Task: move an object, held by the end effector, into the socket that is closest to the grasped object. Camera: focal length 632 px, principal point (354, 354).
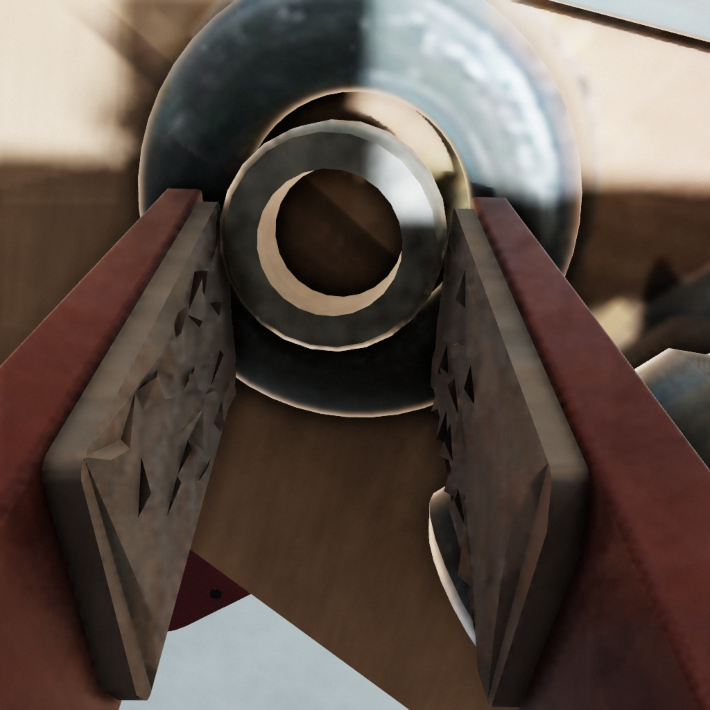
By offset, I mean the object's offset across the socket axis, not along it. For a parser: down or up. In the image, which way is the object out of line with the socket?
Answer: down
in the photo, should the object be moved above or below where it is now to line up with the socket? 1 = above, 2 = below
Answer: 1
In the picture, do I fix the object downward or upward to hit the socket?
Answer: Fix it upward in the picture.
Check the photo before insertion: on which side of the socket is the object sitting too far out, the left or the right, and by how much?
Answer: The left, 1 mm
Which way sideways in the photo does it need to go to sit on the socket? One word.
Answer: right
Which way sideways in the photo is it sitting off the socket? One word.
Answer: left
